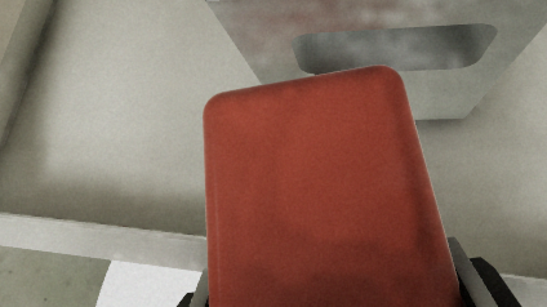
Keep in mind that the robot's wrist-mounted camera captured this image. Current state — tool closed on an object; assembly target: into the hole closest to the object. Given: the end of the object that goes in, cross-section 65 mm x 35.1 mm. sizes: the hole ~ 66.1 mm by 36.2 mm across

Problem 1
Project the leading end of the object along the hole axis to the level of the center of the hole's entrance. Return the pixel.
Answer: (302, 54)
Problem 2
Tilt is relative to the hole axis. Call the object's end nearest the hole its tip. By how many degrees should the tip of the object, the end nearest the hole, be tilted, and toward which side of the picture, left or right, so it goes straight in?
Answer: 8.8° to the right
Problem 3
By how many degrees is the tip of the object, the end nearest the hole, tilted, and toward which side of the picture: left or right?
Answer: 8.8° to the left
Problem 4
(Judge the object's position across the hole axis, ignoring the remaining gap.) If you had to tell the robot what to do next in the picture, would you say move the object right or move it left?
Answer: I'd say move it right.
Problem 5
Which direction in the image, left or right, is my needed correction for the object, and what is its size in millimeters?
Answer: Right, 30 mm
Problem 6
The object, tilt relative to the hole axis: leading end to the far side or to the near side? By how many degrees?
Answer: far side, 2.6°
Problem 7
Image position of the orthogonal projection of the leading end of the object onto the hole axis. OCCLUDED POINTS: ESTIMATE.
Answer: (390, 90)
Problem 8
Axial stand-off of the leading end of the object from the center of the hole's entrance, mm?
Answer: 14 mm
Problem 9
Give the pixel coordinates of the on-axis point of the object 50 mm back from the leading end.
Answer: (324, 246)
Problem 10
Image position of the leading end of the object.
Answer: (301, 91)
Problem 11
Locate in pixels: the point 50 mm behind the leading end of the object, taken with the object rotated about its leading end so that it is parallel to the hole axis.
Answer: (299, 247)
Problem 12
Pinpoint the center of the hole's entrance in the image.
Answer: (387, 52)
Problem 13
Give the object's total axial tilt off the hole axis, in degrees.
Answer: 9.2°
